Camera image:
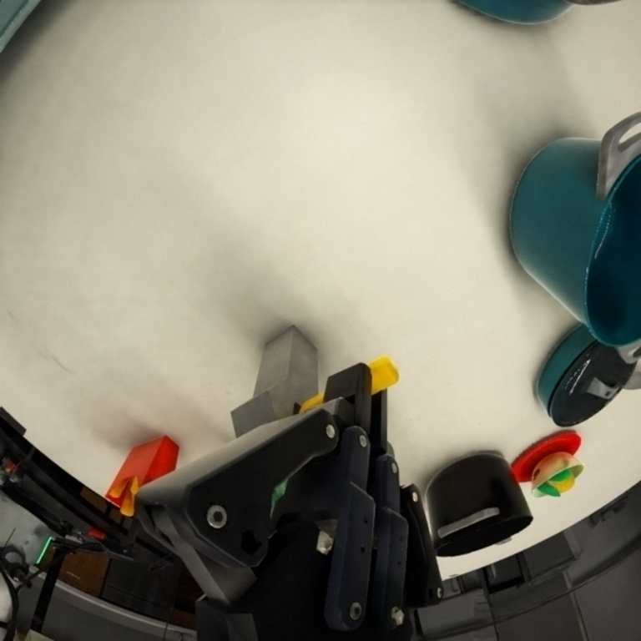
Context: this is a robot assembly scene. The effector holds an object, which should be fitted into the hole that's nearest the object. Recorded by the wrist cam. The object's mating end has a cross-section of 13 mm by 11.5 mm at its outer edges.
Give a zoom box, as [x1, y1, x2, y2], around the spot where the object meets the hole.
[270, 360, 370, 460]
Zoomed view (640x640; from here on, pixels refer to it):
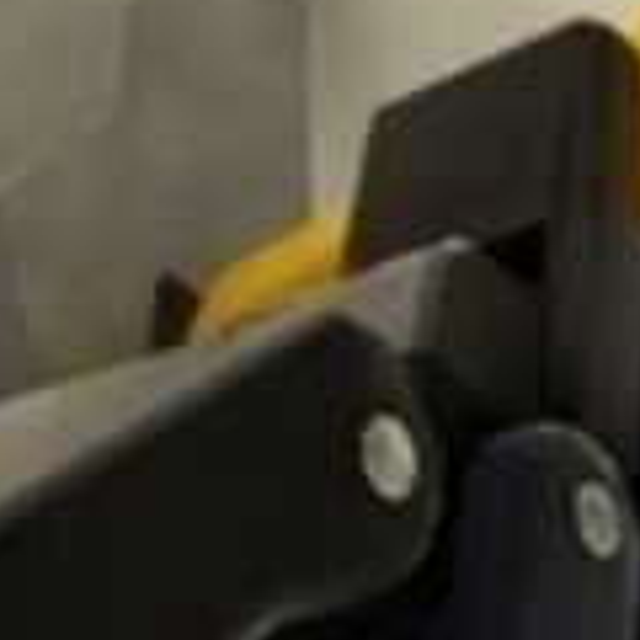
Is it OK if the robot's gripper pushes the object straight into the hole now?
Not yet. Roll the object 20 degrees counterclockwise, as seen from its tail end. Then push it straight in.
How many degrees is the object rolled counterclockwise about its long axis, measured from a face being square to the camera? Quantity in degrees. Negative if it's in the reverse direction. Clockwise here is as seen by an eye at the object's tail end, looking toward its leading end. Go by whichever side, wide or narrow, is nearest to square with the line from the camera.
20
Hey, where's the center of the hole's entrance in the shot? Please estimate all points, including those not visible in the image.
(210, 383)
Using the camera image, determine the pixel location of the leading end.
(223, 368)
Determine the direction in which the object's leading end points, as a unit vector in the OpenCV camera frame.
[-0.79, 0.54, 0.29]
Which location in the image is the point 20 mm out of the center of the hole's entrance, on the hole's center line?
(416, 276)
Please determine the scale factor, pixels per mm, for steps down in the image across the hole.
12.5
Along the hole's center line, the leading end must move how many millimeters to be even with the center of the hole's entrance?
1.6 mm
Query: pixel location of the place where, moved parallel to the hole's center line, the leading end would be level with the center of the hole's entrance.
(207, 376)
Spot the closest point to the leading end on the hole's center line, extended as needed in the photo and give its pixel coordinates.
(226, 374)
